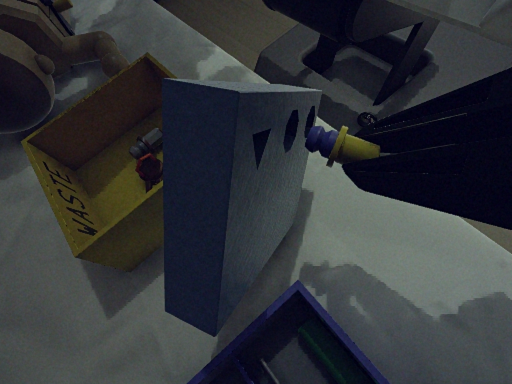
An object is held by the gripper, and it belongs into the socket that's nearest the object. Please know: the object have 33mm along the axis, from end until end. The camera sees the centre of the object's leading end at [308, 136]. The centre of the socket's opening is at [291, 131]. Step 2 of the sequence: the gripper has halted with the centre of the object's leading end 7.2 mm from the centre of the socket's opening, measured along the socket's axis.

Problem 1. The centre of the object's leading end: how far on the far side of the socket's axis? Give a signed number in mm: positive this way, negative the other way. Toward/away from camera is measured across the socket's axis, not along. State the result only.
+6.9

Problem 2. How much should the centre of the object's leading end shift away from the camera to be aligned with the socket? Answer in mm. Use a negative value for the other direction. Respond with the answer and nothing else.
-6.9
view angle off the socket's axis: 75°

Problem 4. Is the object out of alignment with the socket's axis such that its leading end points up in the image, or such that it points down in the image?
up

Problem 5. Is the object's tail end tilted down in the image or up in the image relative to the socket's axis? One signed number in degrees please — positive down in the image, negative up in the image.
+8

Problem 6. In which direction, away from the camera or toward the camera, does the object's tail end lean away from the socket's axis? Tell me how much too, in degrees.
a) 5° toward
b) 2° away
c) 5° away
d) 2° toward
c

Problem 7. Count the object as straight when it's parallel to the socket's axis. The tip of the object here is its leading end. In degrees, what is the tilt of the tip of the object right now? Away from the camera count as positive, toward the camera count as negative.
-5°

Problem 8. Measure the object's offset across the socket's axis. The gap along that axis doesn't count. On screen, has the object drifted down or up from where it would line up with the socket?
Down
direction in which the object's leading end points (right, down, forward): [-0.90, -0.38, 0.20]
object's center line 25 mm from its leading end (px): [358, 154]
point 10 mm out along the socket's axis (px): [311, 135]
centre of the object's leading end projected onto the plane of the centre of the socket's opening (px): [294, 133]
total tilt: 9°
